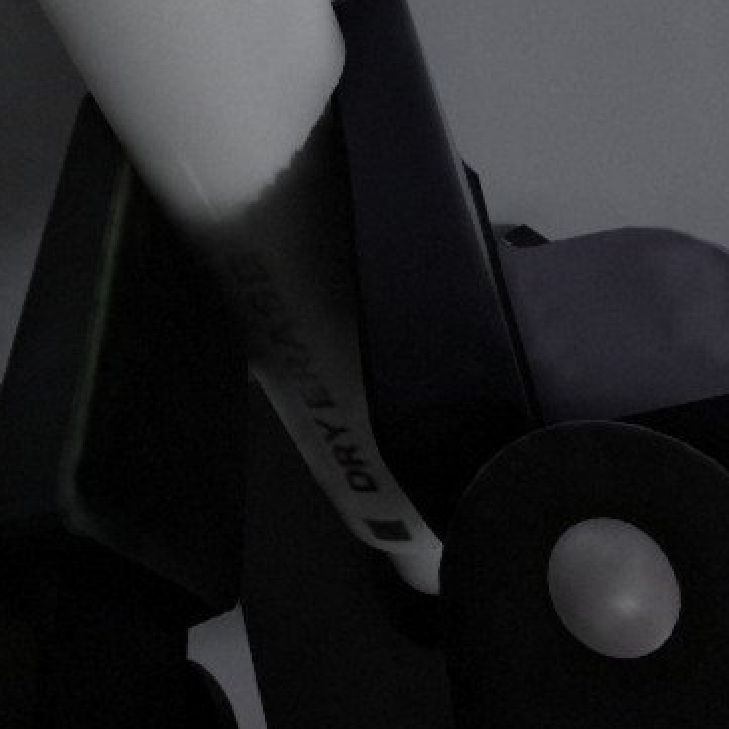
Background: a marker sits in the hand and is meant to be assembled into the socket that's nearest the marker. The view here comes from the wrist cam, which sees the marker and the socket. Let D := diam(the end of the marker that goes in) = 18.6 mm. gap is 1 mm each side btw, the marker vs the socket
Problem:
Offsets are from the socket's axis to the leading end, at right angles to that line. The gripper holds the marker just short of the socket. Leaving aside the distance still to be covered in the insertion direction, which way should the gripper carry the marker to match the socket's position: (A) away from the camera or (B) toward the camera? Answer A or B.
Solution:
B
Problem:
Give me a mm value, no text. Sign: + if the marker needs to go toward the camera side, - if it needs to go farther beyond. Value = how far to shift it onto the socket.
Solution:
1.5
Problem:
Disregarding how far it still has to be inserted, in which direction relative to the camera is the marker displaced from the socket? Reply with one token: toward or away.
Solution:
away
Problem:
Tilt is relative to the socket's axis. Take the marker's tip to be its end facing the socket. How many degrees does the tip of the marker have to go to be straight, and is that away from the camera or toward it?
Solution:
8°, toward the camera
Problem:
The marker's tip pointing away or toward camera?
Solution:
away
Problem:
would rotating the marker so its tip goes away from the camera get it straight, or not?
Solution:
no
